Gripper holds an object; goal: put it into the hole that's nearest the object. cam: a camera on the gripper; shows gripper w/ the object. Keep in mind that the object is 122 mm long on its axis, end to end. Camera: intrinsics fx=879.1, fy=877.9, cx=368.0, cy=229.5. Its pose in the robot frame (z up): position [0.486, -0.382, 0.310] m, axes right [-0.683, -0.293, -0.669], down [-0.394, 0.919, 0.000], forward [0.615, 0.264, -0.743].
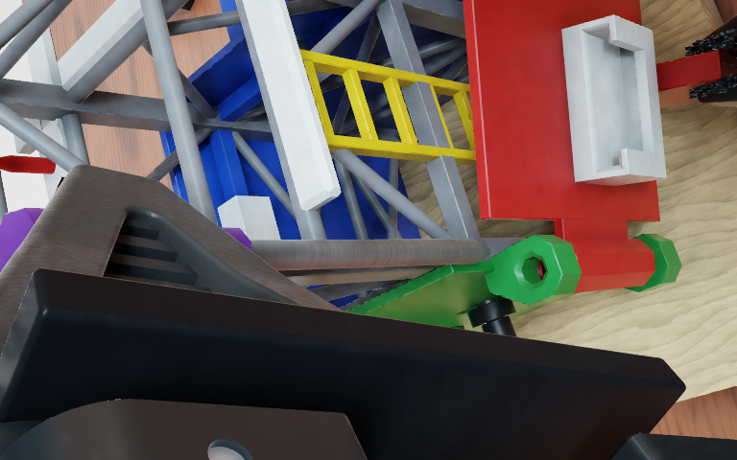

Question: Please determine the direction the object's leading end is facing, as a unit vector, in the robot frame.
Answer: [-0.02, 0.00, -1.00]
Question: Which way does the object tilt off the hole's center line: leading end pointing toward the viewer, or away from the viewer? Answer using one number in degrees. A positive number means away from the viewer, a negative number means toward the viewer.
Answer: -1
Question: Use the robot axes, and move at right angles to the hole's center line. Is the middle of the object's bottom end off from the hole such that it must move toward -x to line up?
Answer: yes
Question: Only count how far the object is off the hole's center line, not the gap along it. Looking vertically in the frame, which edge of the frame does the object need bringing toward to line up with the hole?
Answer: The bottom edge
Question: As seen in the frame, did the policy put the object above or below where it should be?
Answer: Above
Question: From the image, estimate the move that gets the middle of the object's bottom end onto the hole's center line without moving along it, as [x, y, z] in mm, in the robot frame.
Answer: [-9.8, 1.0, 0.0]
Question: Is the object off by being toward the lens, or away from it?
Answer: Away from the lens, 8.2 mm.
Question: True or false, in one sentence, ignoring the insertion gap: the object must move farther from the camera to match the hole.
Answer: False, it must not move farther from the camera.
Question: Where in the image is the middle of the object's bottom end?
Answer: [487, 251]
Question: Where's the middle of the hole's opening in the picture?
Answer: [530, 270]
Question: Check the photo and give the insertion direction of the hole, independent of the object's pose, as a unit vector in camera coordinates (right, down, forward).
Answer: [0.67, 0.00, 0.74]
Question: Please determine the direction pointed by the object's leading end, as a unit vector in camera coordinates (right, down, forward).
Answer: [0.68, 0.01, 0.73]
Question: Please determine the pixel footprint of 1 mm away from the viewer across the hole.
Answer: 3.4
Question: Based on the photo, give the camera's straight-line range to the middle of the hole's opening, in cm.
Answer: 22.5 cm
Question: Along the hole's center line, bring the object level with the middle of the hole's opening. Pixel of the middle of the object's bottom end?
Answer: [501, 250]
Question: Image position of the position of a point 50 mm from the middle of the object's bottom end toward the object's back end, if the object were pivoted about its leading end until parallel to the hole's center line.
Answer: [351, 255]
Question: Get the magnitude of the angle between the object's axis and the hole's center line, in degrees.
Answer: 1 deg
